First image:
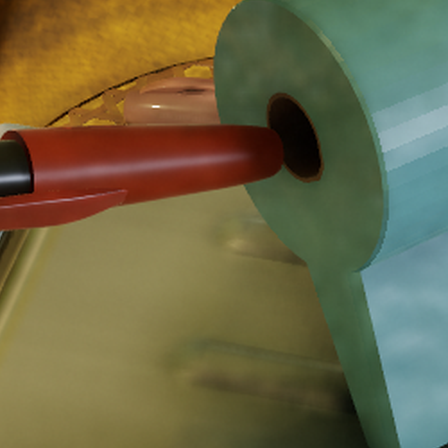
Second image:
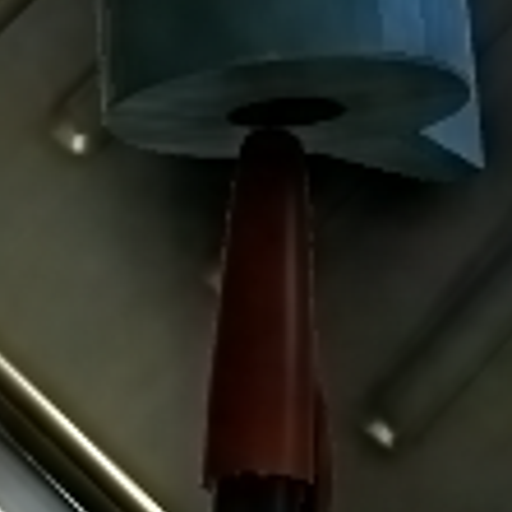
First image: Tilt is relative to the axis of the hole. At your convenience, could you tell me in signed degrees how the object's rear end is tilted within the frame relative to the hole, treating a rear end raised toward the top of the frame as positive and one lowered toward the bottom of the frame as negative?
+14.6°
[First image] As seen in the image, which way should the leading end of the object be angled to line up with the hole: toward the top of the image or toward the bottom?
top
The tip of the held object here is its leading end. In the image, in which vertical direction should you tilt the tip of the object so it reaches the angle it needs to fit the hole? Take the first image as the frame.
Up
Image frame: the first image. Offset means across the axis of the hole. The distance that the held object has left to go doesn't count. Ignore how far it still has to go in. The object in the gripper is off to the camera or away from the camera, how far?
Away from the camera, 3 mm.
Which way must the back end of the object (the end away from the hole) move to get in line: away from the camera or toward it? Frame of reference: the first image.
Away from the camera
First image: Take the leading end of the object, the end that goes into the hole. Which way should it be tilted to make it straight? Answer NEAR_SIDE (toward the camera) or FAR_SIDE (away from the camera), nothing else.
NEAR_SIDE
